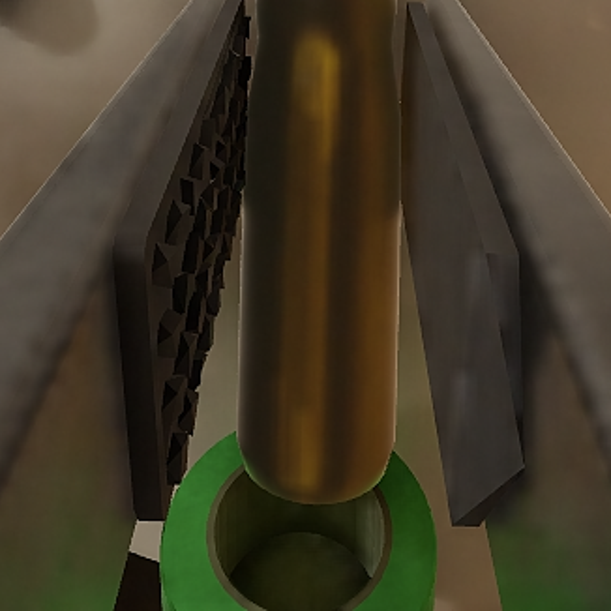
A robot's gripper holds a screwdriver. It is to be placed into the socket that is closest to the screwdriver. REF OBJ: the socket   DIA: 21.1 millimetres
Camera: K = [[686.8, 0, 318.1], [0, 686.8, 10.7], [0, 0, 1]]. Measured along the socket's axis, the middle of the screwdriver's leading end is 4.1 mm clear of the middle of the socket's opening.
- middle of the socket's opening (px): (299, 523)
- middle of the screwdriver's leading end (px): (314, 469)
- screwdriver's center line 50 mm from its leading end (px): (323, 78)
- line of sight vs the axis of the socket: 39 degrees
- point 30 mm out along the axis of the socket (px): (300, 316)
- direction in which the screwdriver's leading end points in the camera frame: [-0.02, 1.00, -0.03]
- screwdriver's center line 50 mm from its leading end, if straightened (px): (319, 104)
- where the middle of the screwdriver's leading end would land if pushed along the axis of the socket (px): (314, 495)
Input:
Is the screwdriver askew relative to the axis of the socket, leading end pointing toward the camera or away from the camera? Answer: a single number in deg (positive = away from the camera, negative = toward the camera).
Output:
-16
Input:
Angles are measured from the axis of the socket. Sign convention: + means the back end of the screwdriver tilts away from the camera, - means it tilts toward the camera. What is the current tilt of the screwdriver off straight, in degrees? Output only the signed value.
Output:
+16
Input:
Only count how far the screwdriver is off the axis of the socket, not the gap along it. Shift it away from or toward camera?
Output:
Toward
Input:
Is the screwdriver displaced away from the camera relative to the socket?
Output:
Yes
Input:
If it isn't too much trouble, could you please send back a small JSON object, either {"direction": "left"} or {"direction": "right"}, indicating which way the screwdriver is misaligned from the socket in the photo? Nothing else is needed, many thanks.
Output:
{"direction": "right"}
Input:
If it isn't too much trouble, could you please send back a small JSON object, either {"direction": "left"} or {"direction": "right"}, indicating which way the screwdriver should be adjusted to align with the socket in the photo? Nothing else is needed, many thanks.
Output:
{"direction": "left"}
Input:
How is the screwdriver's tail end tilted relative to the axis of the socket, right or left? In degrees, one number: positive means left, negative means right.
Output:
-1
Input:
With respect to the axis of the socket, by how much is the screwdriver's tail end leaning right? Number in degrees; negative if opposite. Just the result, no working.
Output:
1
